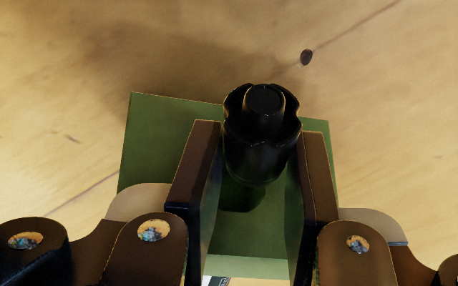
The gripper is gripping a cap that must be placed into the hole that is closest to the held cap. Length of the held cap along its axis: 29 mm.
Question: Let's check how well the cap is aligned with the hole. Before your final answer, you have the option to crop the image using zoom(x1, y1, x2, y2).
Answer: zoom(160, 40, 360, 240)
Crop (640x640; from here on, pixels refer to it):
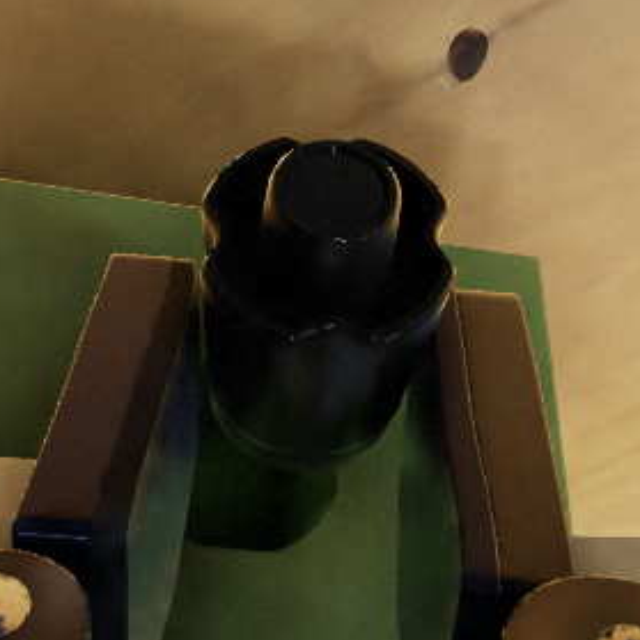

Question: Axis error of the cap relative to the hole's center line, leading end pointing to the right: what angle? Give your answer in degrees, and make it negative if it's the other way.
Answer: +13

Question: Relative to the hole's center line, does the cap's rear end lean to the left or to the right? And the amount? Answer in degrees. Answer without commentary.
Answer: 13° left

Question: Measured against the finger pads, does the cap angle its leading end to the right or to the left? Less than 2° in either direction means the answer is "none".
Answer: none

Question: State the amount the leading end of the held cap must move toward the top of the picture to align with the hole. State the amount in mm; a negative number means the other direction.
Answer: 0

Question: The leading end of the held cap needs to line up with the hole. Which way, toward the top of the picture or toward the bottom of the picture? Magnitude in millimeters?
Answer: 0 mm

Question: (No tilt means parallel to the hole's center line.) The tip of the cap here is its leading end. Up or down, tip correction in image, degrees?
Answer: Up 3°

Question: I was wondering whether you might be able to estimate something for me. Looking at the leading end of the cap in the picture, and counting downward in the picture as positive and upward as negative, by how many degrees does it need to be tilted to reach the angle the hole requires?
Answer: -3°
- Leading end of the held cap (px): (301, 391)
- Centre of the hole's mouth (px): (235, 447)
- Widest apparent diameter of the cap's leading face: 184 px
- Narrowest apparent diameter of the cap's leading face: 159 px
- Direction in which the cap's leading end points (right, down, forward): [-0.03, 0.52, 0.85]
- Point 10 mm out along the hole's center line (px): (265, 404)
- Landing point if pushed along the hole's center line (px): (257, 452)
